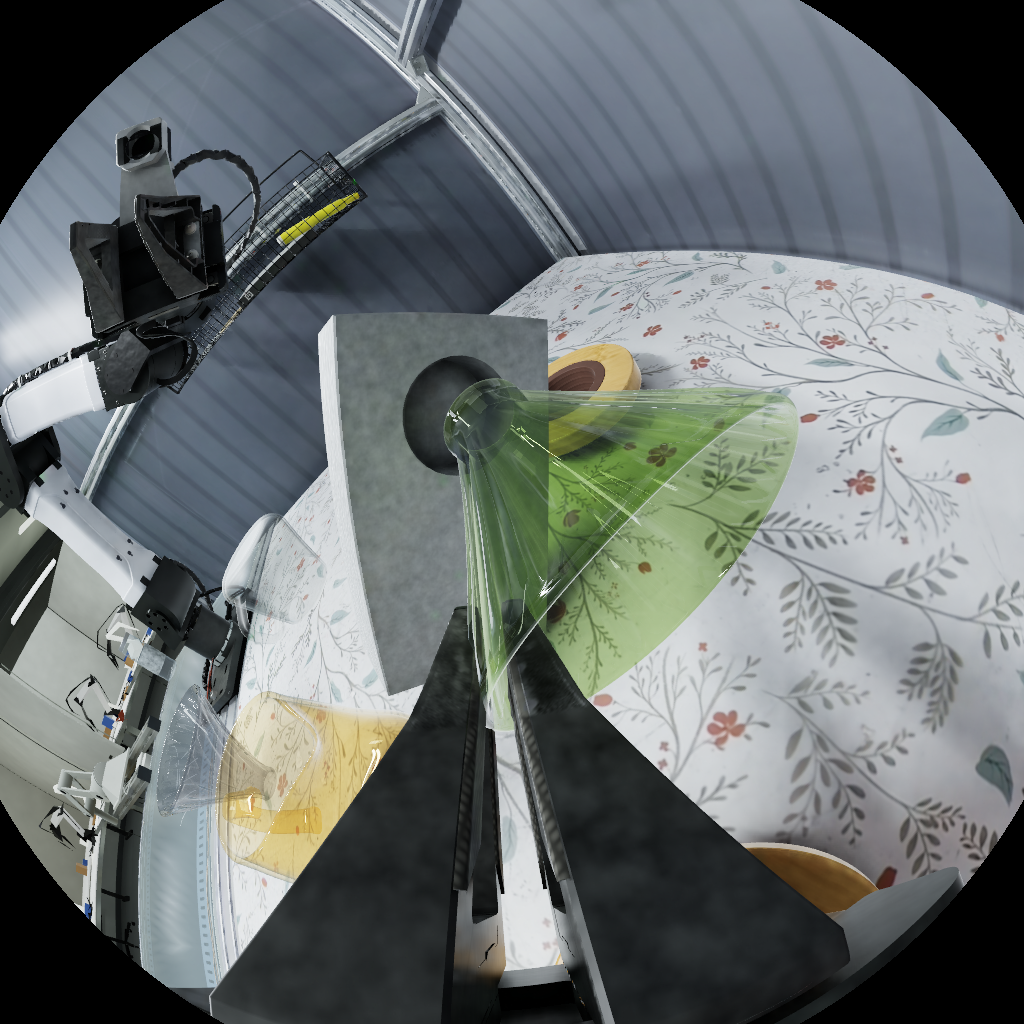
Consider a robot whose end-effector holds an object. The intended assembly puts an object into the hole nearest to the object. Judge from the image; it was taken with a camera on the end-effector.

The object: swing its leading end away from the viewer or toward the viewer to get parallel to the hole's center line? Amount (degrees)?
7° away
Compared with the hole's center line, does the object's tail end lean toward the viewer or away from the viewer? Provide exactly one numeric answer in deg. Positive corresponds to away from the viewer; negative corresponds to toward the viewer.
7
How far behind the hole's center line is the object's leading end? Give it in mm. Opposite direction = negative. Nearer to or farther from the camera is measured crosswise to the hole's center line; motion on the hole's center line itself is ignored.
5.8
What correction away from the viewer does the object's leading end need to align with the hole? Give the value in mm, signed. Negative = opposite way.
-5.8
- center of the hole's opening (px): (460, 416)
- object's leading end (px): (483, 419)
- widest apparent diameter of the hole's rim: 120 px
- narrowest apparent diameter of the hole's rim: 108 px
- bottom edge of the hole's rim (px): (452, 475)
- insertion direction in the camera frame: [-0.55, -0.26, 0.80]
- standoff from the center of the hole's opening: 5.6 mm
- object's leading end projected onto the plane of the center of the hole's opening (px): (475, 418)
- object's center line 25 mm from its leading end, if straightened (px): (527, 425)
